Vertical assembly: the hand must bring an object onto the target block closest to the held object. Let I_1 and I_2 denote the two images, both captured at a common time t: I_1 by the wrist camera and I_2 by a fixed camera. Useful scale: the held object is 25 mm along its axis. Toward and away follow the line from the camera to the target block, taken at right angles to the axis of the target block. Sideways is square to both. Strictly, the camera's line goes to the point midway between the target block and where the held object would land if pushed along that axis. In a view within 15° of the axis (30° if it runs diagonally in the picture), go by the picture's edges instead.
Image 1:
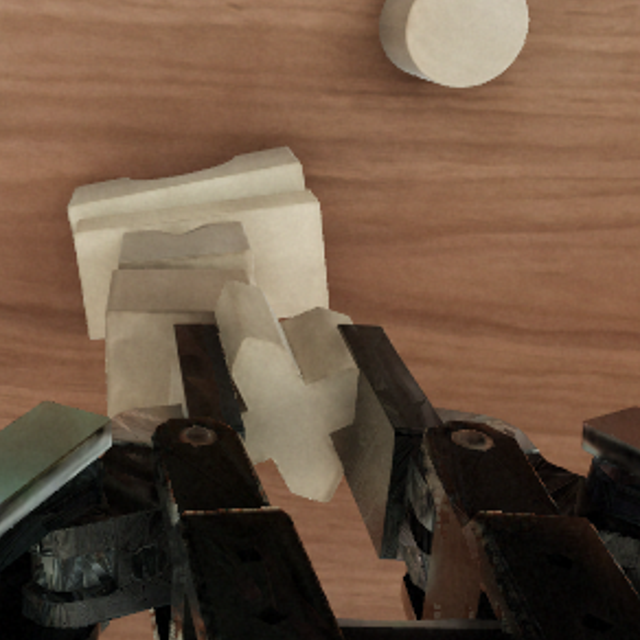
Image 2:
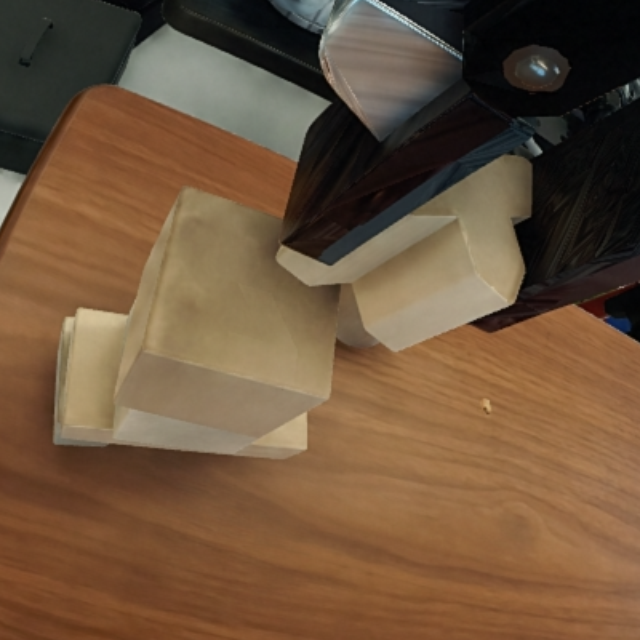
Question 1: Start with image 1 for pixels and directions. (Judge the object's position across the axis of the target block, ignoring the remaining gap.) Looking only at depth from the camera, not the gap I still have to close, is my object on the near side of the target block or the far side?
It's on the near side.

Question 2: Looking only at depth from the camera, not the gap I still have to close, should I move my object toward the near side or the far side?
Toward the far side.

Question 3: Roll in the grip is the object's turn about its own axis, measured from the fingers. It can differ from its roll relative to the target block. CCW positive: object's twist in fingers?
-18°

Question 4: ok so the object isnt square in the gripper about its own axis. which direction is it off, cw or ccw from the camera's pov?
cw

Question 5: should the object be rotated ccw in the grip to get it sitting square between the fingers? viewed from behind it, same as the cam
yes

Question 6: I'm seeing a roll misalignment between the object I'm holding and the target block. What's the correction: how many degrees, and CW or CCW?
20° CCW

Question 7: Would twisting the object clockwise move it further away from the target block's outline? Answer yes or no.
Yes

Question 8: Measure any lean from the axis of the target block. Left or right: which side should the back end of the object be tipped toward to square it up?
Left

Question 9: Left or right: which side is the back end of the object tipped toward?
Right

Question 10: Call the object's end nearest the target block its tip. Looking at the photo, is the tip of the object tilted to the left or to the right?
To the left.

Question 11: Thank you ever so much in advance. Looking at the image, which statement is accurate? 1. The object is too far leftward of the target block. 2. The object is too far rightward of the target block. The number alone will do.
2

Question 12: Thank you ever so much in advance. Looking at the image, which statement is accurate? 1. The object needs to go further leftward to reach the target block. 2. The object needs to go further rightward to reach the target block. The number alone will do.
1

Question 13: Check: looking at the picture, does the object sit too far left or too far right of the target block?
Too far right

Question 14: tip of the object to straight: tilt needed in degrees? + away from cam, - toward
+5°
